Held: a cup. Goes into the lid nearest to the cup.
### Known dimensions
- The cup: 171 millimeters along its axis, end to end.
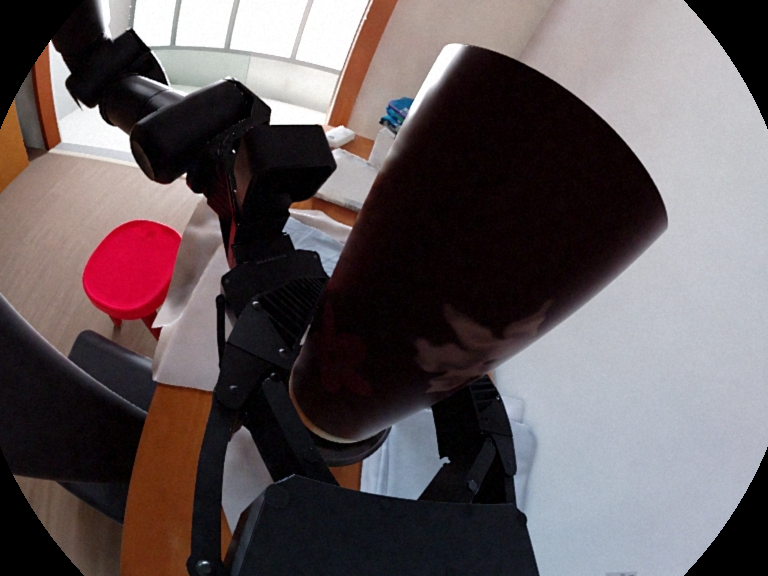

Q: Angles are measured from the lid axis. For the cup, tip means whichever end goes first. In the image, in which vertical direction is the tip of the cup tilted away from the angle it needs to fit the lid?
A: Down
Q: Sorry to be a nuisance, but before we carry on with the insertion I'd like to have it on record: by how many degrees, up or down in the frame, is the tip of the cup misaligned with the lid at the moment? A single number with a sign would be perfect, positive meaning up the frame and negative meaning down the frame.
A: -9.4°
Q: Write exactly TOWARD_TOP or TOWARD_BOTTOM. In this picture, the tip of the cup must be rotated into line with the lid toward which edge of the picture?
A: TOWARD_TOP
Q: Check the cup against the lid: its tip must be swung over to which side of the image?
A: Right
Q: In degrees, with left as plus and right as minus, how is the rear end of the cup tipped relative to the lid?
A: -7.7°
